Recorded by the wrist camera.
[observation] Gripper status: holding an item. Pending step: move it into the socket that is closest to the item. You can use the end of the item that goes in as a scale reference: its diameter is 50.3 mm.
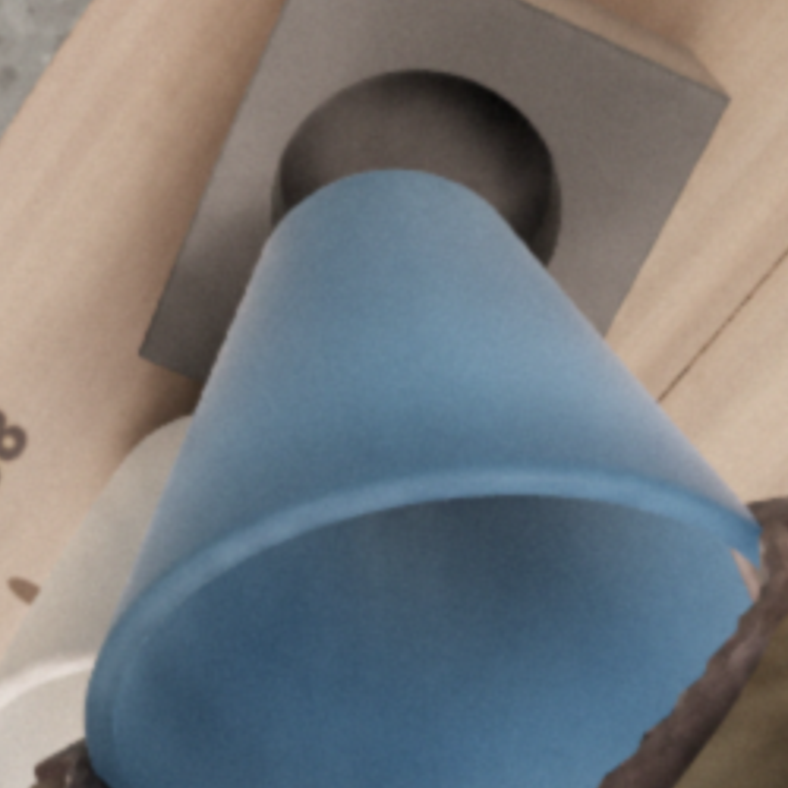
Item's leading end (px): (388, 275)
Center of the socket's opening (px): (416, 212)
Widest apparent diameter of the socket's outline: 291 px
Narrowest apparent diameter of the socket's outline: 273 px
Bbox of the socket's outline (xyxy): [271, 71, 560, 344]
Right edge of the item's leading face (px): (514, 270)
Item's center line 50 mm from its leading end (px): (422, 489)
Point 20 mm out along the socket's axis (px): (416, 254)
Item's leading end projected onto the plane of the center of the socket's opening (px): (389, 235)
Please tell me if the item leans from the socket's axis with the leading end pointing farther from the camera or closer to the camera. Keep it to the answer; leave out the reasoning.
Closer
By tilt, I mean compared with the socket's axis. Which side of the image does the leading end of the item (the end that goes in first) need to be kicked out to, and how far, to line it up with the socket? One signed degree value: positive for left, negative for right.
-6°
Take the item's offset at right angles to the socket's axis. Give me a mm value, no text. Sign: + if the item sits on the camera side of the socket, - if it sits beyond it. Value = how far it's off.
-4
